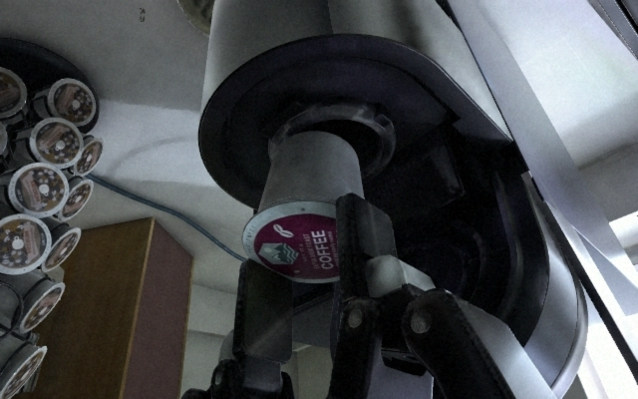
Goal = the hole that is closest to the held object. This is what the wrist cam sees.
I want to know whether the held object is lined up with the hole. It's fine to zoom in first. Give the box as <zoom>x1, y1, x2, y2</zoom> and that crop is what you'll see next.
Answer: <zoom>140, 20, 400, 280</zoom>
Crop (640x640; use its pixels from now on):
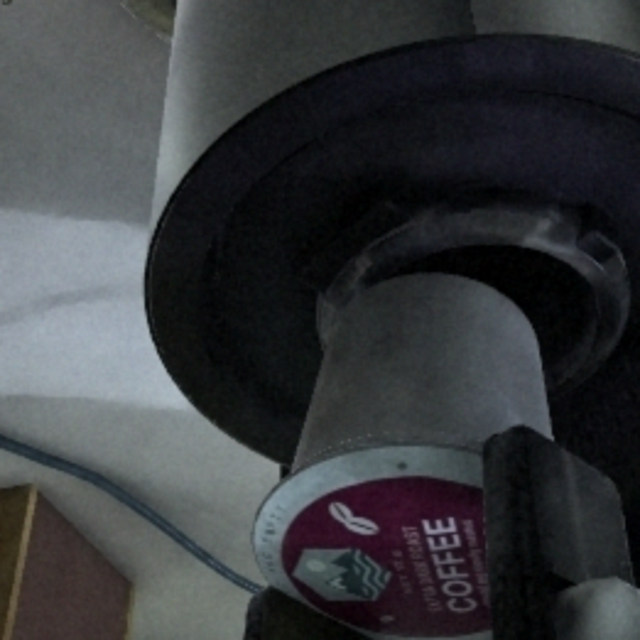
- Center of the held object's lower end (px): x=433, y=354
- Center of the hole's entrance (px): x=476, y=338
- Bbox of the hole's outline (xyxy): [351, 246, 600, 413]
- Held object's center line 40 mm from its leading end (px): x=422, y=533
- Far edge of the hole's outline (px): x=483, y=413
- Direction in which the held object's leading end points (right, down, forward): [0.04, -0.74, 0.68]
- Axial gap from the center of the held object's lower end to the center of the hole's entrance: 5.3 mm
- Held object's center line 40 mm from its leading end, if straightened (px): x=453, y=551
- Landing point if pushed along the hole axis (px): x=431, y=331
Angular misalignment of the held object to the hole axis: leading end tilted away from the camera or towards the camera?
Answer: Away
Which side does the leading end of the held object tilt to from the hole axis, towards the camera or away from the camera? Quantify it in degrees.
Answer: Away, 8°
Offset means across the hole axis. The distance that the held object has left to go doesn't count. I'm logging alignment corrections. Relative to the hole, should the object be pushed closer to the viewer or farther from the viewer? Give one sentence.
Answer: It should be pushed farther from the viewer.
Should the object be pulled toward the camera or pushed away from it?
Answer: pushed
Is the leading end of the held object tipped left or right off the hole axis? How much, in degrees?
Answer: Right, 6°
